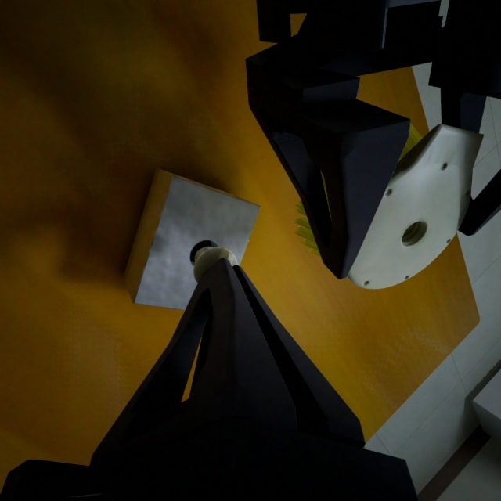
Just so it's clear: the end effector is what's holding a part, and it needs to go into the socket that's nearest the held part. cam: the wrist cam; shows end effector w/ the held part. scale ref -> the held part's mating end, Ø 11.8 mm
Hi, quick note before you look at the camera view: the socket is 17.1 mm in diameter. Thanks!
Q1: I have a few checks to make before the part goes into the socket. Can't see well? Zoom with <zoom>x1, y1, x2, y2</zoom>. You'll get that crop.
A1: <zoom>120, 180, 230, 290</zoom>
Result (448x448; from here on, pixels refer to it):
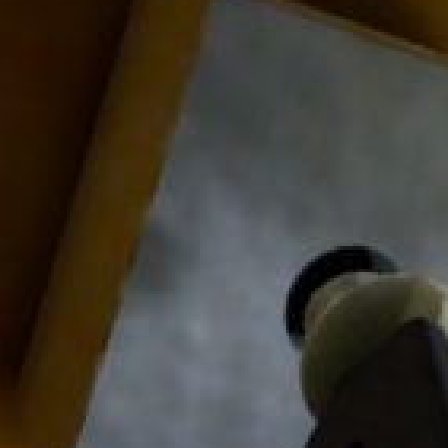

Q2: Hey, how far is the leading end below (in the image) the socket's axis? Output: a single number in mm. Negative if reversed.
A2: -6.4

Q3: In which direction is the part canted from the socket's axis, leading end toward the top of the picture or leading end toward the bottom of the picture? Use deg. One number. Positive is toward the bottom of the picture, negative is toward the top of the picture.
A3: -2

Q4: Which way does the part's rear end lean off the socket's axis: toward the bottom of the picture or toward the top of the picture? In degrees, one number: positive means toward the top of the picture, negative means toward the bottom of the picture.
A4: -2

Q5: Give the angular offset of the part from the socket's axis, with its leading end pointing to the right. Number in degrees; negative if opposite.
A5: 2
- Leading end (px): (350, 314)
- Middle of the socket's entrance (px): (347, 308)
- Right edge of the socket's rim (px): (408, 298)
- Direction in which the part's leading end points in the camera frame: [-0.41, -0.34, 0.85]
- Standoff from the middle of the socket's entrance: 18.8 mm
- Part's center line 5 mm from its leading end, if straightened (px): (364, 328)
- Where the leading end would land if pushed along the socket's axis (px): (302, 268)
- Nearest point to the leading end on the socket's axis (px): (398, 357)
